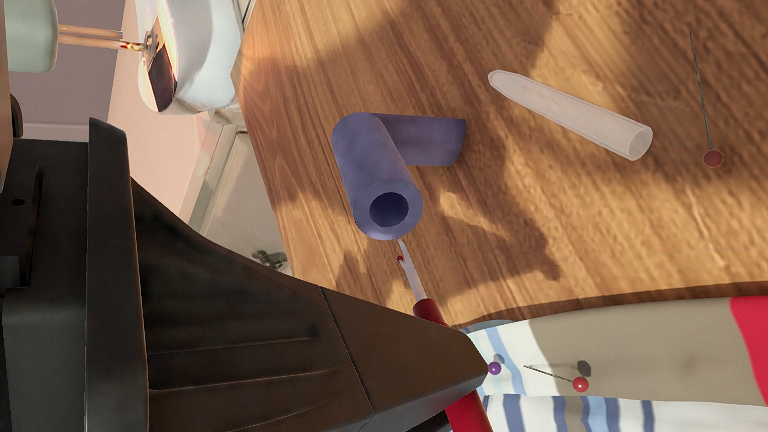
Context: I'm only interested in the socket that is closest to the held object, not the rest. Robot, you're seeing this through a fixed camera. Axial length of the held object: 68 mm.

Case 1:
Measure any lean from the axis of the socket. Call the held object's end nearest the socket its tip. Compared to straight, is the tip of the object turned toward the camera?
Yes
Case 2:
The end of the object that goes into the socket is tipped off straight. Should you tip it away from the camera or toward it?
away
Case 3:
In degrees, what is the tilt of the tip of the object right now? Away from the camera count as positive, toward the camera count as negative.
-4.3°
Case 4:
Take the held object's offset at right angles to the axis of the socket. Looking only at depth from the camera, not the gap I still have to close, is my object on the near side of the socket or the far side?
It's on the near side.
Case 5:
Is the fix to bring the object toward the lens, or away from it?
Away from the lens, 1 mm.
